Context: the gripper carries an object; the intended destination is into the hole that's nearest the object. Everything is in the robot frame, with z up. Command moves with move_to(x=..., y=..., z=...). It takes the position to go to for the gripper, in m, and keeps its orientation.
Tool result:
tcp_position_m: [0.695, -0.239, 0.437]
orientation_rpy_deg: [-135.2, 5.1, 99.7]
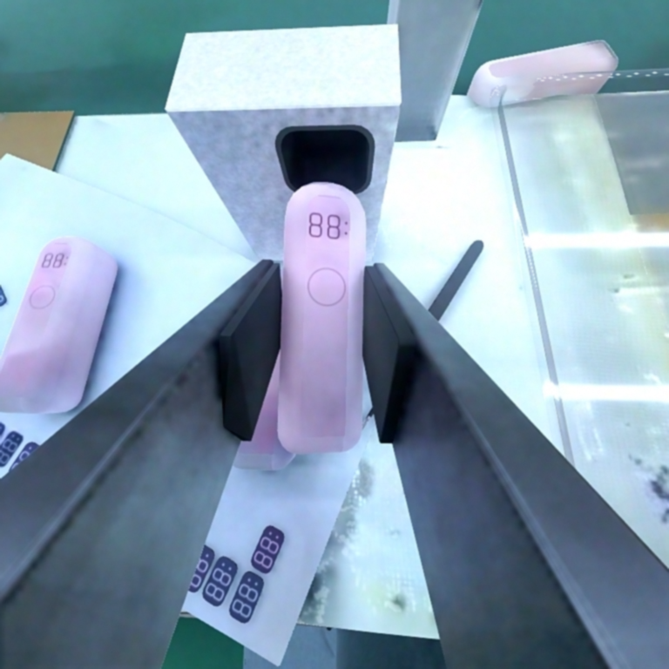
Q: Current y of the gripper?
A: -0.239
